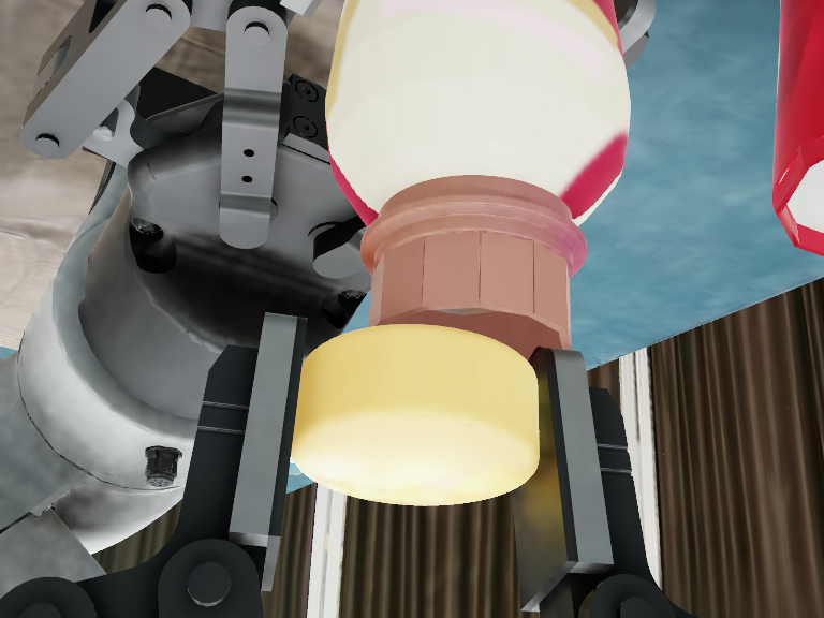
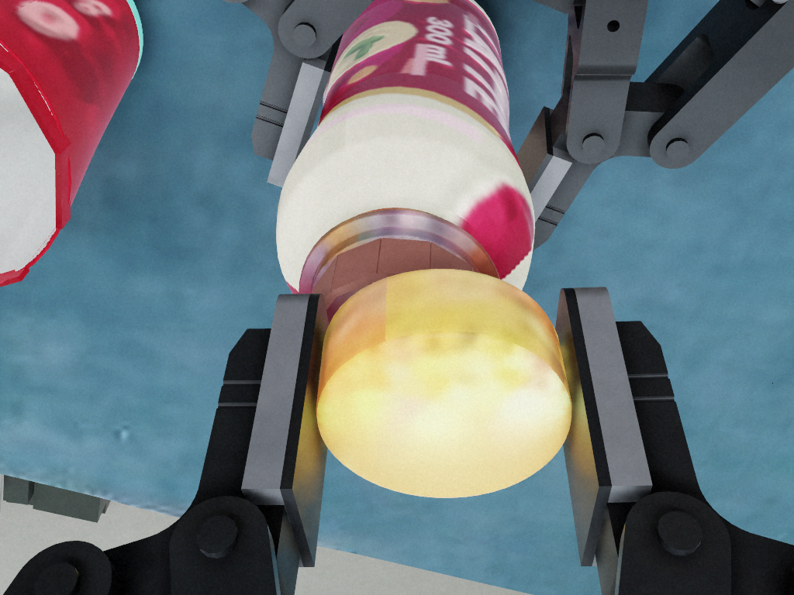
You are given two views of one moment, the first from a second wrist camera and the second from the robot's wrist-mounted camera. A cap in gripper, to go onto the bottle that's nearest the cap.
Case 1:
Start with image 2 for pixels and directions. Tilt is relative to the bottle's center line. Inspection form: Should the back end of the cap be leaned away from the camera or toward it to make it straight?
The back end should be leaned 7° toward the camera.
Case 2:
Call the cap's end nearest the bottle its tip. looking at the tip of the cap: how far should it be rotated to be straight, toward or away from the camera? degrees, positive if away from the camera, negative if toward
+7°
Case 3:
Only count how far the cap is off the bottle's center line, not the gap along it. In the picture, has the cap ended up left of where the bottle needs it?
No
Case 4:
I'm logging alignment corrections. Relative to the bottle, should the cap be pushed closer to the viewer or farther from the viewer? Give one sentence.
It should be pushed farther from the viewer.
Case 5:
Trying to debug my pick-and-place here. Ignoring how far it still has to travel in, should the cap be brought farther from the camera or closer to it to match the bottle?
Farther
